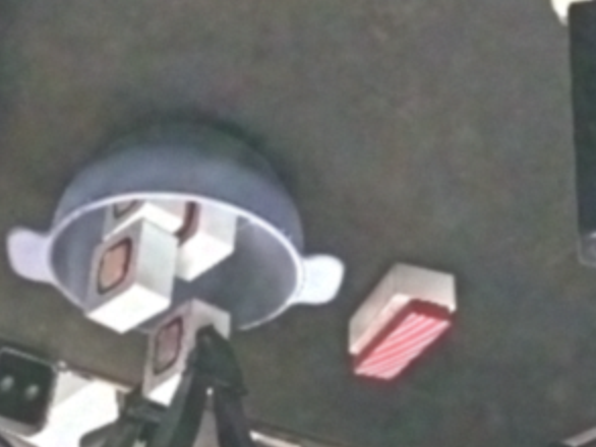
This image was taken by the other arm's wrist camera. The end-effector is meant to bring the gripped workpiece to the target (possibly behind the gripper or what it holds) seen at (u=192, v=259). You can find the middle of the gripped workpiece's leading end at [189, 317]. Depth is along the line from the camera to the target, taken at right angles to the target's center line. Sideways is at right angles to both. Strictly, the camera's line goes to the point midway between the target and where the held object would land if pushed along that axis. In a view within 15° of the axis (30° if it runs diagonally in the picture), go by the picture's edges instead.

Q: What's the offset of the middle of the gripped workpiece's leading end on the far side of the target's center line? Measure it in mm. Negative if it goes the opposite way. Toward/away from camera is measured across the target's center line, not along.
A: +10
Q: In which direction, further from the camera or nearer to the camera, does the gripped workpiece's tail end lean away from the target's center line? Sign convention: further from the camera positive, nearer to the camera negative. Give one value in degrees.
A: -0.4
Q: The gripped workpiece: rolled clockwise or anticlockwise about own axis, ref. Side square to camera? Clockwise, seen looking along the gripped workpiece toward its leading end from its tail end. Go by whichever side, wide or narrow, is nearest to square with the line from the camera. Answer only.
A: clockwise
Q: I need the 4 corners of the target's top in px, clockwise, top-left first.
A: [152, 266], [195, 233], [233, 251], [188, 282]
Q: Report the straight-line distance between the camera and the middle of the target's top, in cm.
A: 47.0 cm
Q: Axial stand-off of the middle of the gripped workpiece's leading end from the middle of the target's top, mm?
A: 25 mm
